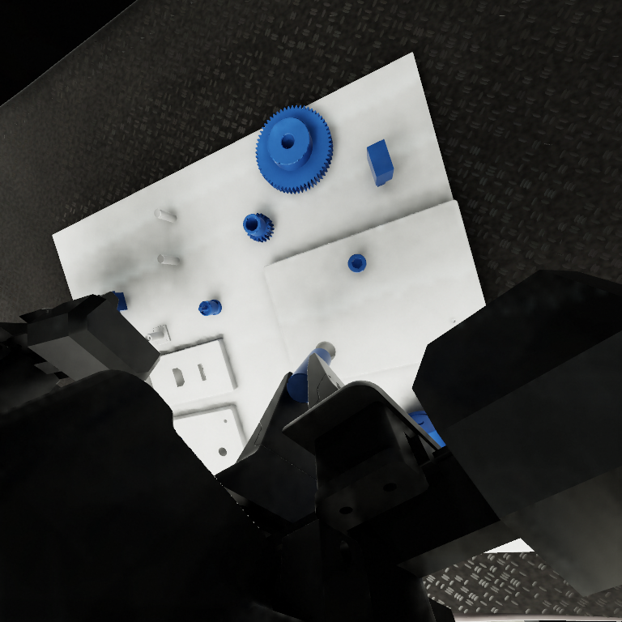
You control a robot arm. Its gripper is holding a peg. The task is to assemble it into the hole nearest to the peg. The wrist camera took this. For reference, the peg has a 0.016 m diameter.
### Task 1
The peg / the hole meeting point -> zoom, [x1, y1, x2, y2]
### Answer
[270, 300, 370, 400]
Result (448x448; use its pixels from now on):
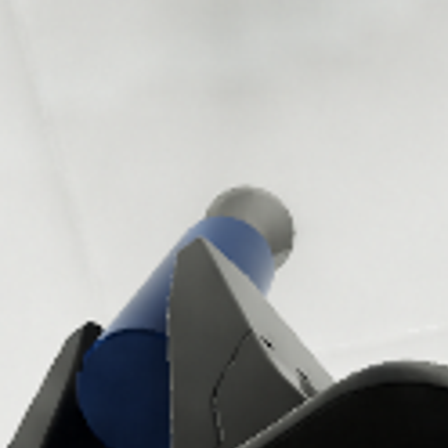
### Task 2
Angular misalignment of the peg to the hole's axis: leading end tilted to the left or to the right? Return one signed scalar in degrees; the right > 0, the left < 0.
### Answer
0
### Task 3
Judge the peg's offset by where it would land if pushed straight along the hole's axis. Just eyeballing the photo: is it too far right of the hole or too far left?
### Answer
It's too far right.
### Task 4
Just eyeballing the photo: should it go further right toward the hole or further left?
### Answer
It should go further left.
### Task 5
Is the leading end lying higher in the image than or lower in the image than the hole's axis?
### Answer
higher
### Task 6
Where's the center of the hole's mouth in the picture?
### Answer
(248, 231)
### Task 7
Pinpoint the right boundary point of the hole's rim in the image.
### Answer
(295, 234)
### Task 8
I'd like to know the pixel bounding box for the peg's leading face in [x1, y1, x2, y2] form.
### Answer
[175, 215, 275, 314]
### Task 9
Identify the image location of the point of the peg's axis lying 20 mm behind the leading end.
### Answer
(196, 309)
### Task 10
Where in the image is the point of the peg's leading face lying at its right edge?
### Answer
(275, 268)
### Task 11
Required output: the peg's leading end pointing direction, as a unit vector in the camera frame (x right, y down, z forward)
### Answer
[0.23, -0.12, 0.97]
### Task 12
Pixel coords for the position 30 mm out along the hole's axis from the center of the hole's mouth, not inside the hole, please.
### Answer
(213, 280)
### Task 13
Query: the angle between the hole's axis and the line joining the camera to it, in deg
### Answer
18
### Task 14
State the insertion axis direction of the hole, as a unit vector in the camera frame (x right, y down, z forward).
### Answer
[0.23, -0.10, 0.97]
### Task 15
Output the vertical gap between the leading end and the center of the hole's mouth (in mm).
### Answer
28
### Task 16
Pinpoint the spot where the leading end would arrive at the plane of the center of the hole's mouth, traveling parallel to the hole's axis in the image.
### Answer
(255, 222)
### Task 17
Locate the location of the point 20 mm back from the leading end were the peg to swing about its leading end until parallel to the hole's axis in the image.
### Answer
(196, 305)
